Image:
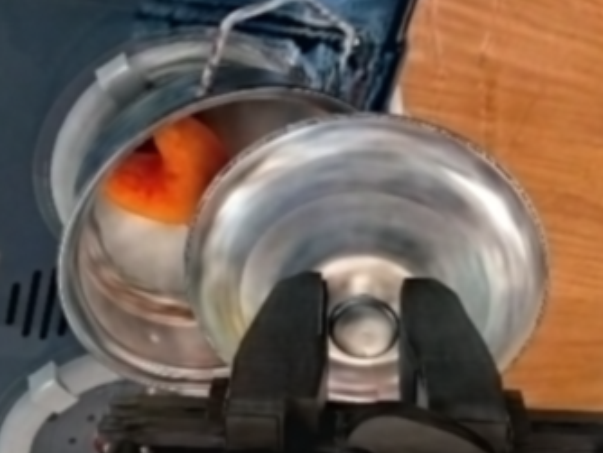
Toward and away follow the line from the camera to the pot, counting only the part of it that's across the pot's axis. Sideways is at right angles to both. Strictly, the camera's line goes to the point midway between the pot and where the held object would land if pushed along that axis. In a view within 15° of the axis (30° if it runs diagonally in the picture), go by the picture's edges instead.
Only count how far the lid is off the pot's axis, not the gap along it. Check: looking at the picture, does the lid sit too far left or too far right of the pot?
Too far right
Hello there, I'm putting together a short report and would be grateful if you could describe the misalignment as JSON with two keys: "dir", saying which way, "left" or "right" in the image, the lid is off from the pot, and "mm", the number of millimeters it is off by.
{"dir": "right", "mm": 23.8}
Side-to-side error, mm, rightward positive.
23.8 mm
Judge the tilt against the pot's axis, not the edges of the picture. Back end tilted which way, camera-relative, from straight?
Toward the camera.
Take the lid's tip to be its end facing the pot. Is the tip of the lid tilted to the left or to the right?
The tip is tilted to the right.
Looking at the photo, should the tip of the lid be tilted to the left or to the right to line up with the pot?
To the left.
